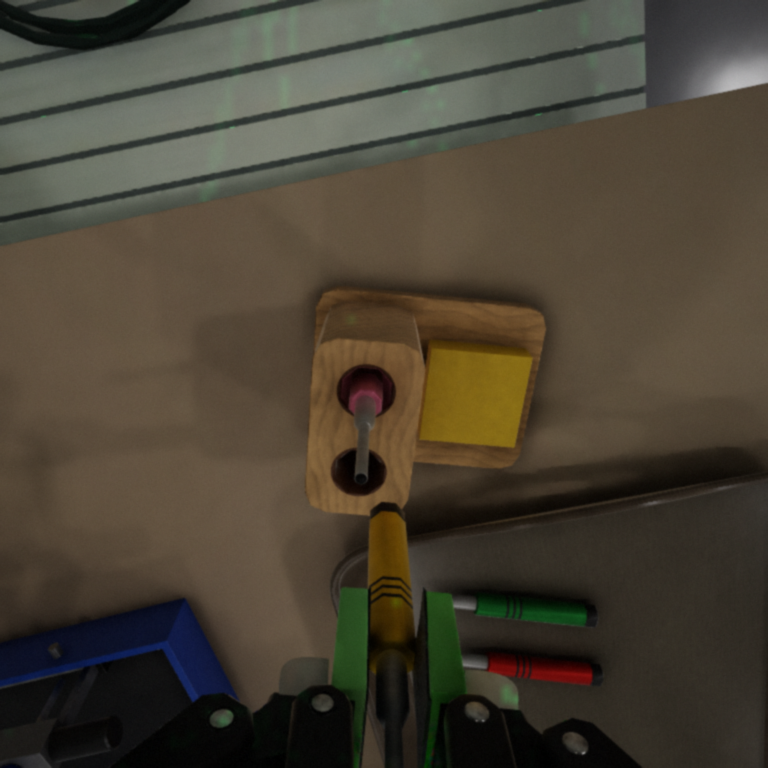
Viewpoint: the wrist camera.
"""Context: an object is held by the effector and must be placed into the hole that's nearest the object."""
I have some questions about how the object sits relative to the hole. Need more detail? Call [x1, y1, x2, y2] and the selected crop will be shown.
[300, 410, 510, 620]
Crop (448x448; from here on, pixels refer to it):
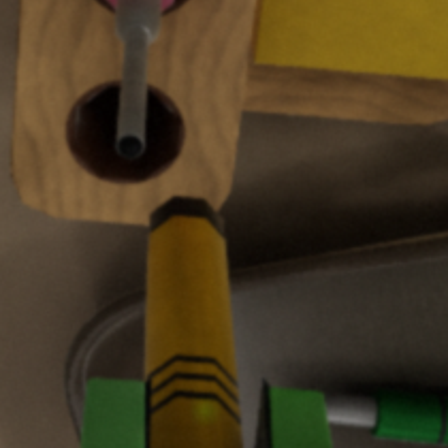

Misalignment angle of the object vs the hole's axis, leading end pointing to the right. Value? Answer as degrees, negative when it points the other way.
0

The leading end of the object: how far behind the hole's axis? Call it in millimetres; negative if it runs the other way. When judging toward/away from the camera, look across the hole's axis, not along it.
-0.6

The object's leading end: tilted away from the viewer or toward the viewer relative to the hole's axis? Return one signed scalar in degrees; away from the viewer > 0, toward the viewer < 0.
+5

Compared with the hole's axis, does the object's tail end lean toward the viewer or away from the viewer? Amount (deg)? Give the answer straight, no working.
Toward, 5°
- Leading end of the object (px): (185, 226)
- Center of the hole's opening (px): (125, 132)
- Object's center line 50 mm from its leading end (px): (190, 406)
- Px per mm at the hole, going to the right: 4.9
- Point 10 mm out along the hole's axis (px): (123, 158)
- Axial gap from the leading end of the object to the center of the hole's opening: 33.4 mm
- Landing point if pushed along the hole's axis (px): (183, 131)
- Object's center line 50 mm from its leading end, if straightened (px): (188, 430)
